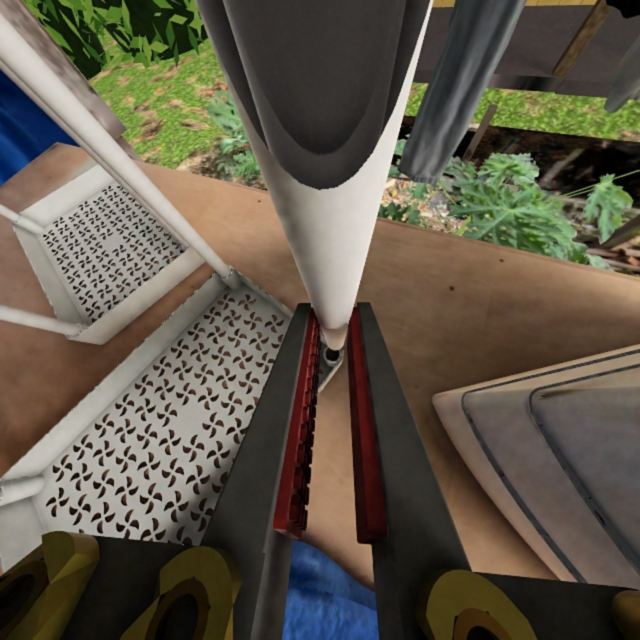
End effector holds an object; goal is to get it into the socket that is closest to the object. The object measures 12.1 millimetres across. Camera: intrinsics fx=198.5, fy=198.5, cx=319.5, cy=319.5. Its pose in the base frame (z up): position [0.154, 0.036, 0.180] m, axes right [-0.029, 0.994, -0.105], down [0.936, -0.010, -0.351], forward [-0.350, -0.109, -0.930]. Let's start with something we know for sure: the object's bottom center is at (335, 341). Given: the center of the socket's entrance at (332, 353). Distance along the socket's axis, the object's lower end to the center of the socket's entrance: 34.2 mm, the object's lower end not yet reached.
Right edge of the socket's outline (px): (339, 353)
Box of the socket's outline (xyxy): [325, 347, 339, 361]
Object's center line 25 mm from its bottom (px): (335, 336)
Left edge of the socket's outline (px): (325, 354)
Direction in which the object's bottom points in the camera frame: [0.08, 0.24, 0.97]
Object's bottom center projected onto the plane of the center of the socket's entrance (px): (336, 351)
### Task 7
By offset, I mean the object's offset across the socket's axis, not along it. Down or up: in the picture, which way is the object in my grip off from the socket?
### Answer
up
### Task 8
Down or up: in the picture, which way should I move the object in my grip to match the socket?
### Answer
down
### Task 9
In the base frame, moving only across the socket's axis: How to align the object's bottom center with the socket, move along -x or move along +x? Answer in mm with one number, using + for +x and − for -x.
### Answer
2.1
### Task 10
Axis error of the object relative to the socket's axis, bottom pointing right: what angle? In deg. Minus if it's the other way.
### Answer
-1
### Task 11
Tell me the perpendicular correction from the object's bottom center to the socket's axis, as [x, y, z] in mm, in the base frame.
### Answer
[2.1, -3.9, 0.0]
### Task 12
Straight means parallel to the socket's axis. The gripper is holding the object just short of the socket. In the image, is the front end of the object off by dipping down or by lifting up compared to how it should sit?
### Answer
up
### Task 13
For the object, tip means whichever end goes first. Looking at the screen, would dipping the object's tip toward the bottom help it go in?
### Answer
Yes
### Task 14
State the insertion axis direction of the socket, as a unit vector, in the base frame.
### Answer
[0.00, 0.00, -1.00]
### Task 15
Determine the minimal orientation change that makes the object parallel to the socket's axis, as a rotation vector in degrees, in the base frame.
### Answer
[1, -7, 0]
